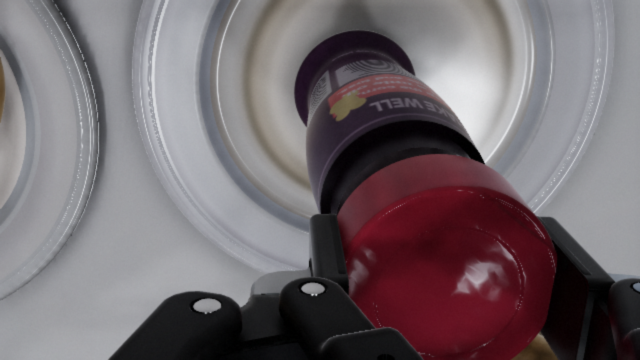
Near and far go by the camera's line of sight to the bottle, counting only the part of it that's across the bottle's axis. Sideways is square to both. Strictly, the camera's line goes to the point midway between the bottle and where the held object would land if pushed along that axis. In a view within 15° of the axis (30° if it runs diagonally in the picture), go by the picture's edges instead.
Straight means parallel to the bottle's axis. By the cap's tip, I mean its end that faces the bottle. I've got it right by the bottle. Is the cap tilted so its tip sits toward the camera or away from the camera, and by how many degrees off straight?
Tip away from the camera, 4.8°
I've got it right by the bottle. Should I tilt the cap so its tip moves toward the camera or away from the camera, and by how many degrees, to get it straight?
Tip toward the camera, 4.8°
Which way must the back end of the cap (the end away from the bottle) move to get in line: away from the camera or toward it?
Away from the camera
